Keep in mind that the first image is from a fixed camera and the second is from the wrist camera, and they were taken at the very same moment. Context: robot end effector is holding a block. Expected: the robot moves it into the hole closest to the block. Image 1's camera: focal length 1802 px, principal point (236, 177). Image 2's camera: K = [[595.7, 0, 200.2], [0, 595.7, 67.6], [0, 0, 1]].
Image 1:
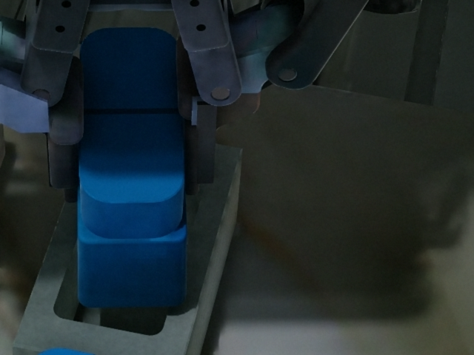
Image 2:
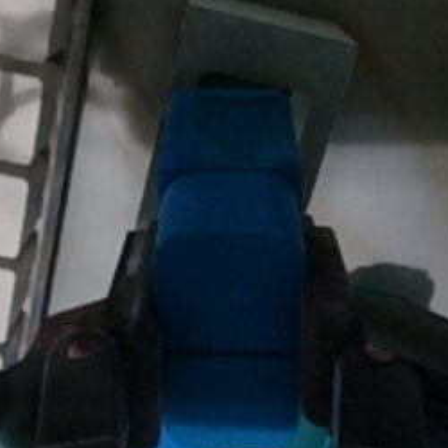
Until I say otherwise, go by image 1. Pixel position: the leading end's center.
(130, 216)
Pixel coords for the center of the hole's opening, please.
(131, 245)
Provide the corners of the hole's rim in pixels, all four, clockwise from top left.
(104, 160), (206, 180), (160, 337), (50, 316)
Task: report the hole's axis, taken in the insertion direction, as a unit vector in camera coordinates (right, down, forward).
[-0.06, 0.67, 0.74]
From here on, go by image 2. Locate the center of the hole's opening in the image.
(229, 182)
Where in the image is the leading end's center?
(229, 190)
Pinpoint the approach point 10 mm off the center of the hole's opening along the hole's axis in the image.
(230, 197)
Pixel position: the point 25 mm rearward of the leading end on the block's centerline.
(229, 248)
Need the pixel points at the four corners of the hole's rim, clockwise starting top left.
(201, 67), (313, 95), (255, 286), (152, 262)
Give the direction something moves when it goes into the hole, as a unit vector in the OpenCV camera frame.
[0.03, -0.24, 0.97]
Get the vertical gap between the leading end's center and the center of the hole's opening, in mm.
10.9 mm
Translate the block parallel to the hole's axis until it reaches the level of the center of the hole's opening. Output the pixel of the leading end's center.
(229, 174)
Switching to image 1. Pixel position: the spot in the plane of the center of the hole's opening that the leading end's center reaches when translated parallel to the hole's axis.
(130, 239)
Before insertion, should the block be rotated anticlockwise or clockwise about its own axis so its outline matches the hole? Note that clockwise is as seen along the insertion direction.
Clockwise
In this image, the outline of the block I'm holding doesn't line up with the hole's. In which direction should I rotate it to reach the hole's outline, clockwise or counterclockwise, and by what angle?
Clockwise, 15°.
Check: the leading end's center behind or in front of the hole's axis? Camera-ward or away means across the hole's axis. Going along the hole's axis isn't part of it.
Behind
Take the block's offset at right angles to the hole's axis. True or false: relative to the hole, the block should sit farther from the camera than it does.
False
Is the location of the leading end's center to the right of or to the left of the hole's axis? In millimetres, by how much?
Left, 0.3 mm
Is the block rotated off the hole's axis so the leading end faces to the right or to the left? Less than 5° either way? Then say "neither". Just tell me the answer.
neither
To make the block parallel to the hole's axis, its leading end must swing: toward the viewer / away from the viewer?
Toward
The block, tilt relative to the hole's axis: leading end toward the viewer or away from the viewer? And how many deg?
Away, 9°
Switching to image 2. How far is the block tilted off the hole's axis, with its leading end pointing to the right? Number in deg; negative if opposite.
1
